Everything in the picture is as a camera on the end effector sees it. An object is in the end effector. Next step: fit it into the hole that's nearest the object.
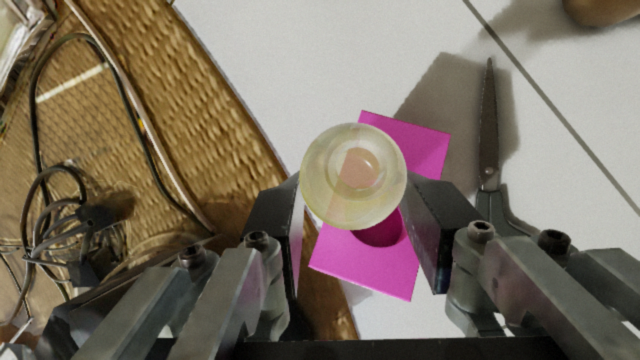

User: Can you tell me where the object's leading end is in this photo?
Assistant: [344, 187]

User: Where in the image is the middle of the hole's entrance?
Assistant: [379, 212]

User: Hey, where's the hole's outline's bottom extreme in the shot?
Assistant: [381, 247]

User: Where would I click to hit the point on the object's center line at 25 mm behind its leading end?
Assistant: [346, 184]

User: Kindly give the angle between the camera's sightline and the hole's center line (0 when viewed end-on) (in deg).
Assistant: 14

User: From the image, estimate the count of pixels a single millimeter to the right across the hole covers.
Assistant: 1.9

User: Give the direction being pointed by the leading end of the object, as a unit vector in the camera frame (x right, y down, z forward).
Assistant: [0.04, 0.08, 1.00]

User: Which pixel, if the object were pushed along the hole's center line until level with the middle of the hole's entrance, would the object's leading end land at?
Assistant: [344, 190]

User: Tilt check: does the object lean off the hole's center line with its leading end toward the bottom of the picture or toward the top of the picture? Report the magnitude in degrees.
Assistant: 13° up

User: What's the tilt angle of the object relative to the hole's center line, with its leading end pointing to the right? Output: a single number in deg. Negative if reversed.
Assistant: -1

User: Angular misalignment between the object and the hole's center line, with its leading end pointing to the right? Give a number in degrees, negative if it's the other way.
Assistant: -1

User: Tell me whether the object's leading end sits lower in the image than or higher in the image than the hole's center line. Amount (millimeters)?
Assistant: 13 mm higher

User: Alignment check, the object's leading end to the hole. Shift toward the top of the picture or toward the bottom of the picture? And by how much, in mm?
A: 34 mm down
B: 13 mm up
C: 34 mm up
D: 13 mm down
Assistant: D

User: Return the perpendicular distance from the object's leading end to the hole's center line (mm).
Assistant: 22
